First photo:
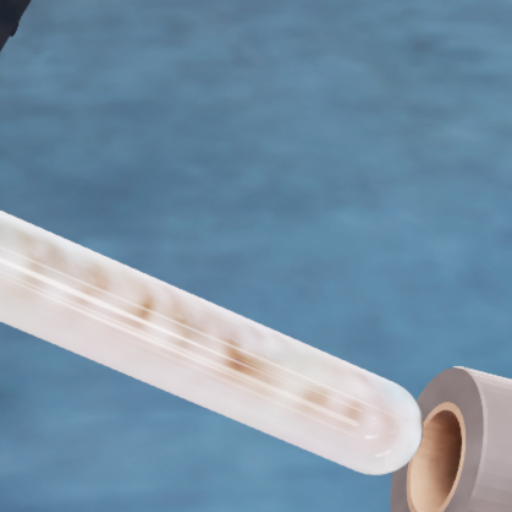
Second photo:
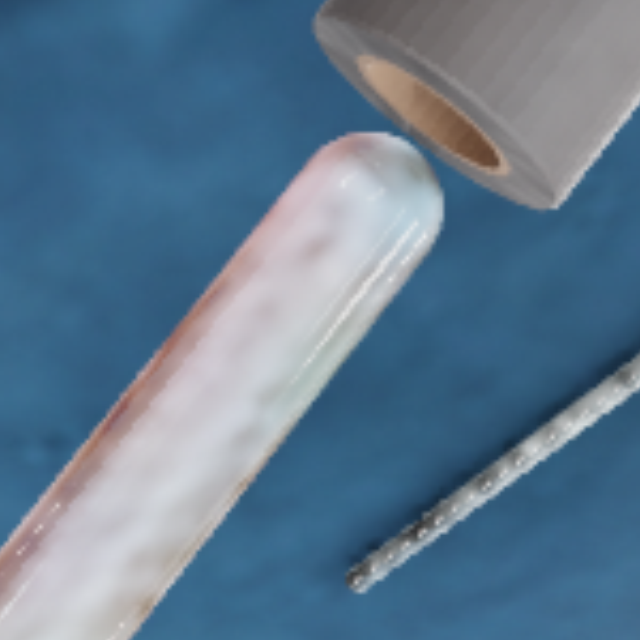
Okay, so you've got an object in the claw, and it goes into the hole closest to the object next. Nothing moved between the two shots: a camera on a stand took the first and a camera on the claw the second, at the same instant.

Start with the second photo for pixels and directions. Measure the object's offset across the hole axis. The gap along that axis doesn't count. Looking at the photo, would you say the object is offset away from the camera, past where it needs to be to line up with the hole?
No
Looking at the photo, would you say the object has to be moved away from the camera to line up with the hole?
Yes
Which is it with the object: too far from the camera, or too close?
Too close to the camera, 2.2 mm.
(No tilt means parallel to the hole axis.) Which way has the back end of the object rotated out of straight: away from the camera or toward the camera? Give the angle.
Toward the camera, 8°
